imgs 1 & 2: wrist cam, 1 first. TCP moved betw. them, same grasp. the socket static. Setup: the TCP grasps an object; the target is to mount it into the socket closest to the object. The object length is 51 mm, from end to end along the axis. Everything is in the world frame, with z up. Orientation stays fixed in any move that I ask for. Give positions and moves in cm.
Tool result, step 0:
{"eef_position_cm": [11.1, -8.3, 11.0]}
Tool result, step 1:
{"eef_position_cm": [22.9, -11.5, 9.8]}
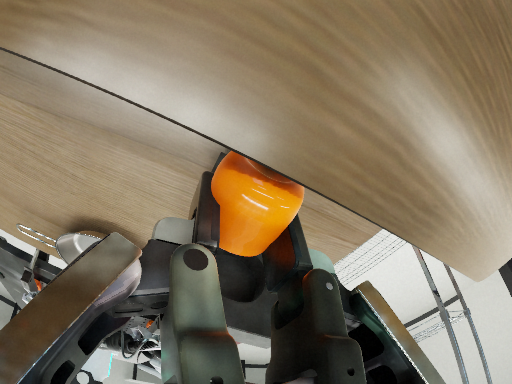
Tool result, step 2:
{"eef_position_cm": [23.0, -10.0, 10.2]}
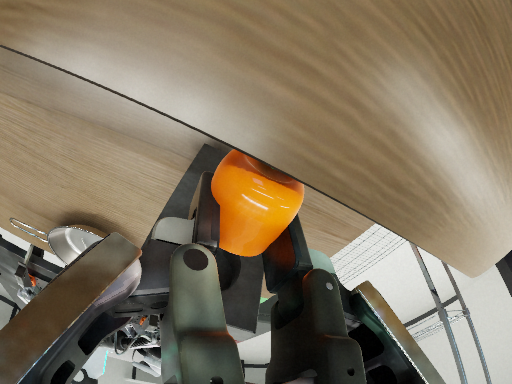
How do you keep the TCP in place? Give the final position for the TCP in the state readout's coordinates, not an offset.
[23.0, -10.0, 10.2]
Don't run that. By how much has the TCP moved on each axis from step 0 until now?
[11.9, -1.7, -0.8]
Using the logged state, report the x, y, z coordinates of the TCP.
[23.0, -10.0, 10.2]
